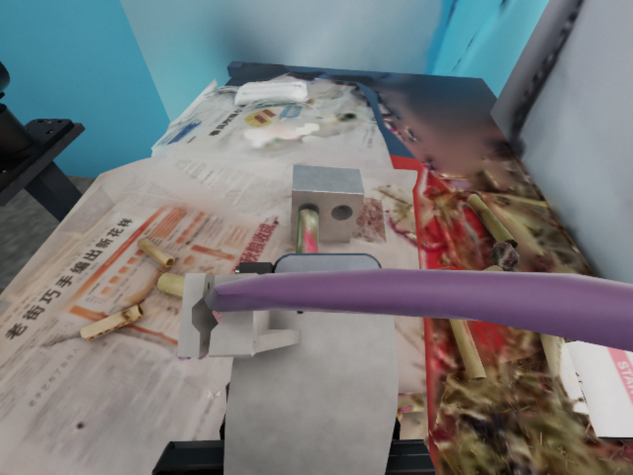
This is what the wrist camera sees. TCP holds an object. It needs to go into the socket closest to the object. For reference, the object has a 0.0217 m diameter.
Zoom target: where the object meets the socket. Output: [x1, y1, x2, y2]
[270, 170, 370, 270]
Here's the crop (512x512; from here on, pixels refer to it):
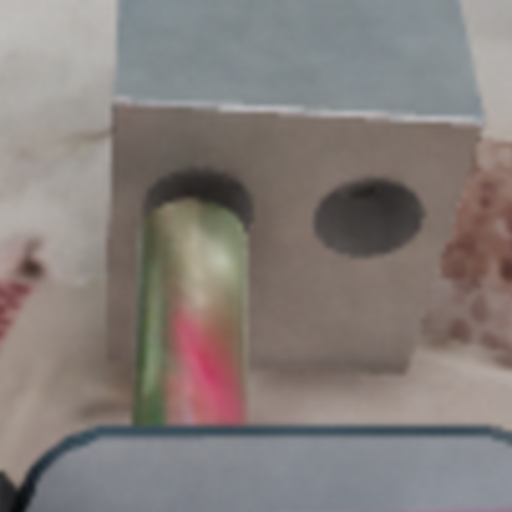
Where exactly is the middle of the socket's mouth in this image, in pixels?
[197, 210]
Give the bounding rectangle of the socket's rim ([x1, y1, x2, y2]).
[141, 169, 253, 249]
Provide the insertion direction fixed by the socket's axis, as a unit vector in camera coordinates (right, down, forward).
[-0.03, -0.77, 0.64]
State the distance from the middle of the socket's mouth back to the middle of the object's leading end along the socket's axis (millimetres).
9
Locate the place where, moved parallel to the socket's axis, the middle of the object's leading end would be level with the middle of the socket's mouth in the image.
[192, 205]
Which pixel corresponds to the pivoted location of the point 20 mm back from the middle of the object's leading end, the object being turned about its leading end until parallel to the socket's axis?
[192, 309]
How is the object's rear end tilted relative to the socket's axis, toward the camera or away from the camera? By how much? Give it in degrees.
0°
